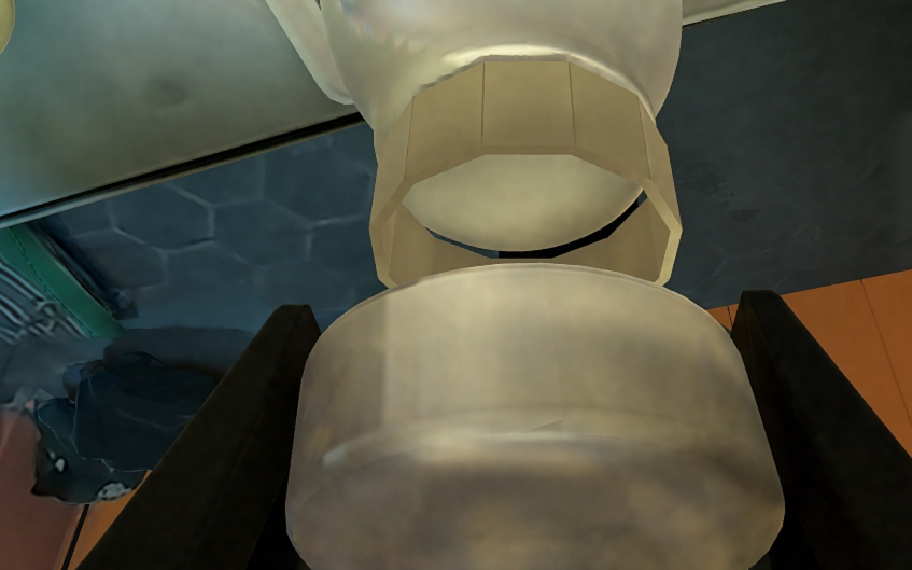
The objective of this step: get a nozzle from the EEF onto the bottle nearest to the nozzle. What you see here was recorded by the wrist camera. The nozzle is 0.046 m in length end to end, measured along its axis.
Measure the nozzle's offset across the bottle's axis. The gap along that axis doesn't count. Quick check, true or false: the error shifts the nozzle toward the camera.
True
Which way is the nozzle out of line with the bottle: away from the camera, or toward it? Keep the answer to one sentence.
It is out of line toward the camera.
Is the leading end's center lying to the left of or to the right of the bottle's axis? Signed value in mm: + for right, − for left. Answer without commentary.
-0.6
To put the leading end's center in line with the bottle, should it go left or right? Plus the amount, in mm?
0.6 mm right
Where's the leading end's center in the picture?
(521, 385)
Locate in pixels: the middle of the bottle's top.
(525, 254)
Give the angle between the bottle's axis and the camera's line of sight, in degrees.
51
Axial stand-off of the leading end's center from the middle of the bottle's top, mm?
22.2 mm
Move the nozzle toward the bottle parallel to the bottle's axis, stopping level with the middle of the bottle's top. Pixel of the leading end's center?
(519, 221)
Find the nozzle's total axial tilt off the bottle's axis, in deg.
1
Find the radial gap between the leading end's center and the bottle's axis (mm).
6.4
